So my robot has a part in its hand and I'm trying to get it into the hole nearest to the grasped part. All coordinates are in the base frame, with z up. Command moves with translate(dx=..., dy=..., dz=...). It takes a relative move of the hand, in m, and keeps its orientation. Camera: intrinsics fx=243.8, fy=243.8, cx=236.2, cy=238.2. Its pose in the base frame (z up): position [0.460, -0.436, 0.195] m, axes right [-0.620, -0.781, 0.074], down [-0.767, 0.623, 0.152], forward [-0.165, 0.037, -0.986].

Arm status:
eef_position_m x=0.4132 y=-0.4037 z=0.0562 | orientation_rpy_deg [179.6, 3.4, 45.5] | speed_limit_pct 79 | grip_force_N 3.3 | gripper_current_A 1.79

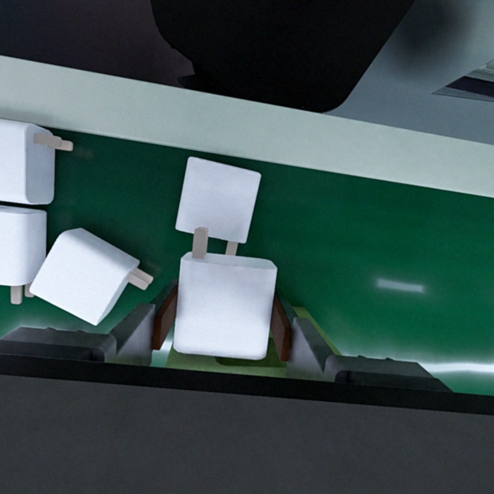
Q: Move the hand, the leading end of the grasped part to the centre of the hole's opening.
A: translate(dx=-0.0178, dy=-0.0146, dz=0.0009)
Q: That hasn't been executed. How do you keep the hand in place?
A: translate(dx=0.0000, dy=0.0000, dz=0.0000)
